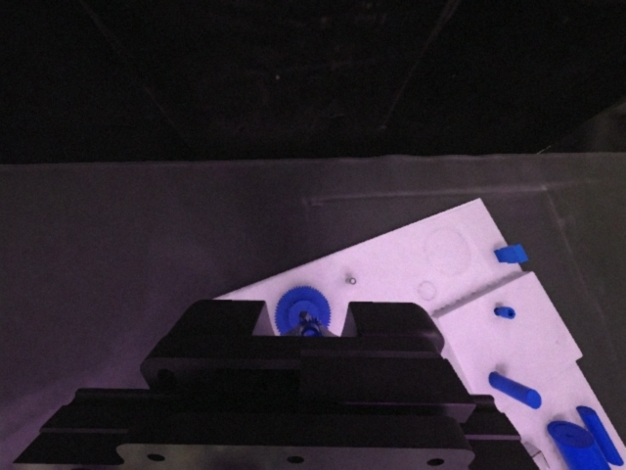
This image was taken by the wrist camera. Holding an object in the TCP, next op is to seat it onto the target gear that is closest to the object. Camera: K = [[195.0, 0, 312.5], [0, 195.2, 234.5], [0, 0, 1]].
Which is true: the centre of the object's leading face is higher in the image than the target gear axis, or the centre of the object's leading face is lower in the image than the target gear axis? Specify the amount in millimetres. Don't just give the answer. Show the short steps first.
Leading end at x=309, y=328, target gear at x=303, y=316
Gap along the axis ≈ 35.9 mm
Pushed straight on, it lands at x=306, y=320
Its miss has a component of 4.0 px down in the image
Scale that way ≈ 1.04 px/mm
Offset = 4.0 / 1.04 = 3.8 mm
Answer: Lower, 3.8 mm

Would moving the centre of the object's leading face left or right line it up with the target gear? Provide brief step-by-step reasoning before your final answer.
Leading end at x=309, y=328, target gear at x=303, y=316
Gap along the axis ≈ 35.9 mm
Pushed straight on, it lands at x=306, y=320
Its miss has a component of 3.1 px right
Scale that way ≈ 0.96 px/mm
Offset = 3.1 / 0.96 = 3.2 mm
Answer: Left

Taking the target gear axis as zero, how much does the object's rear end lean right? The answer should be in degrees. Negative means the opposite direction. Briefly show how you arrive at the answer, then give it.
Leading end at x=309, y=328
10 mm back along its center line: x=310, y=332
If it were straight, that would be at x=311, y=331
The difference has a component of 1.0 px left
At about 1.23 px/mm, that's 1.0 / 1.23 = 0.8 mm
Its rear end leans asin(0.8 / 10) = 5° that way, so its leading end points right
Answer: -5
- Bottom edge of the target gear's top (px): x=303, y=334
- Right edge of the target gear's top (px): x=319, y=316
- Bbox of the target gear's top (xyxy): [287, 299, 319, 334]
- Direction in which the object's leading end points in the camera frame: [-0.02, 0.14, 0.99]
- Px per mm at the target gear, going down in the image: 1.0
